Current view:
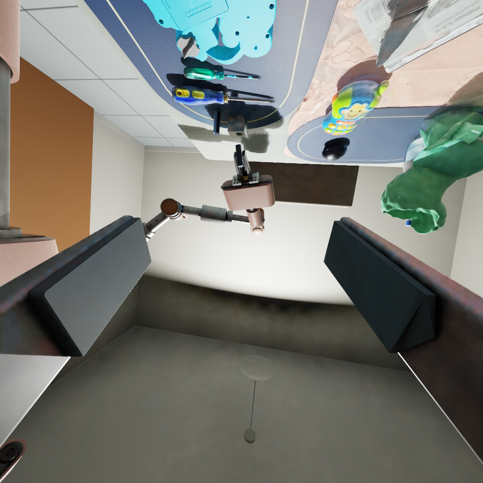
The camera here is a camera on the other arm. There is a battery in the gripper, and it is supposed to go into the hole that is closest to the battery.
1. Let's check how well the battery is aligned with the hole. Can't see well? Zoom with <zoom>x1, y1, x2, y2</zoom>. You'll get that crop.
<zoom>190, 80, 290, 180</zoom>
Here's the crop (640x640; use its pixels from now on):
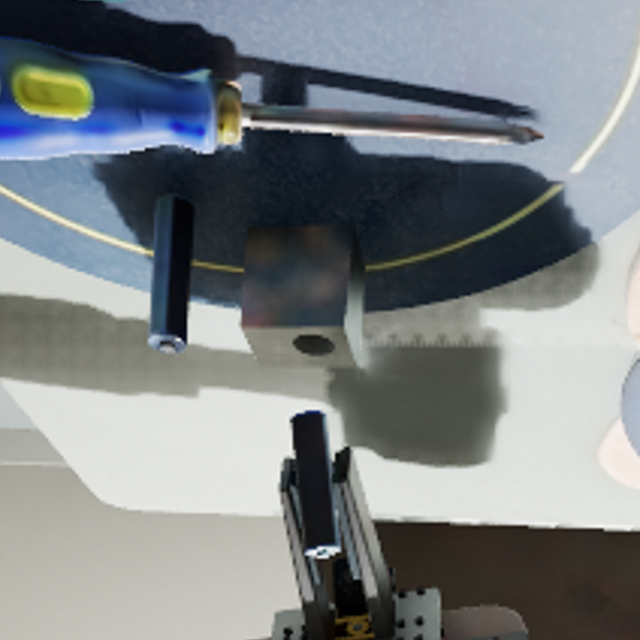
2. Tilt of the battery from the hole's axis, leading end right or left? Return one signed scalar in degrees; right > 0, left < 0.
-12
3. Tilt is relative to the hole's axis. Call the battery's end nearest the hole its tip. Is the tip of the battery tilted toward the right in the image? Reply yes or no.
no
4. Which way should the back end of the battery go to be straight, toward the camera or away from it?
Toward the camera, by 6°.
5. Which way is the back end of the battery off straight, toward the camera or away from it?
Away from the camera, by 6°.
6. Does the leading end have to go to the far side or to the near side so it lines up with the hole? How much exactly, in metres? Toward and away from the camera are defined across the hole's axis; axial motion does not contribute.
Unclear from this view: somewhere between 0.005 m to the near side and 0.005 m to the far side. A closer look or another angle would help.
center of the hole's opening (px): [314, 345]
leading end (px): [308, 415]
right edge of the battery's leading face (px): [326, 413]
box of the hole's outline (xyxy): [293, 334, 334, 355]
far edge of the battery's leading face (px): [307, 421]
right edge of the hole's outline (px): [335, 347]
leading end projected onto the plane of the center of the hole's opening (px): [314, 343]
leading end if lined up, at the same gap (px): [307, 417]
